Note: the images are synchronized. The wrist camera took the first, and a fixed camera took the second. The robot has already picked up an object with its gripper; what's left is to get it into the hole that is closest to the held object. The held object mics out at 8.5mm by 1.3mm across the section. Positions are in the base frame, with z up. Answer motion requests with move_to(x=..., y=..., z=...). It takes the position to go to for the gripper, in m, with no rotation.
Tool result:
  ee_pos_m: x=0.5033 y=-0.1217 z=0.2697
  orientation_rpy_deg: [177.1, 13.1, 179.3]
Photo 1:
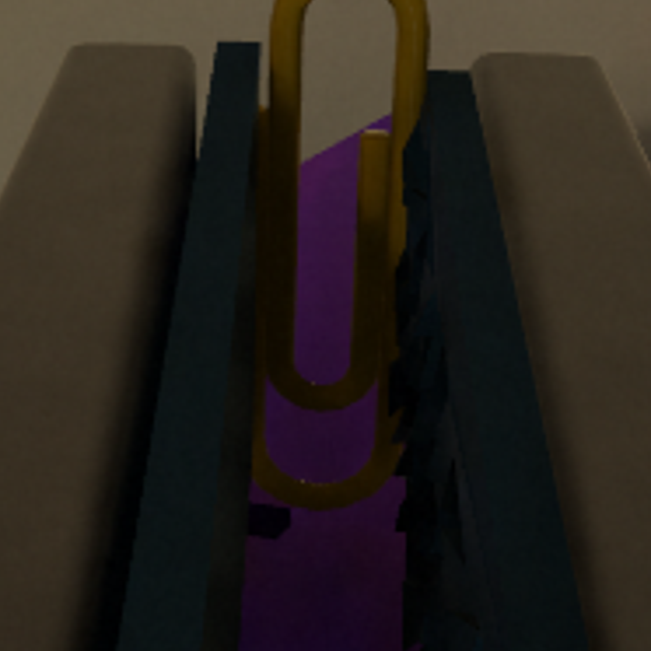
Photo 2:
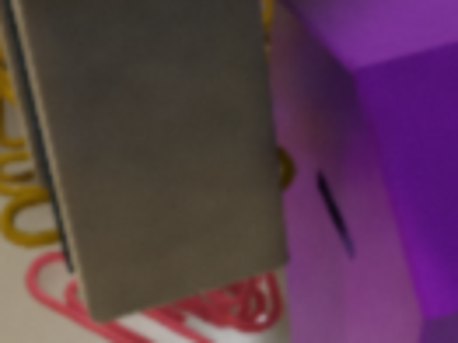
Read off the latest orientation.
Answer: [177.1, 13.1, 179.3]
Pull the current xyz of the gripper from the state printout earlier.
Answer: x=0.5033 y=-0.1217 z=0.2697
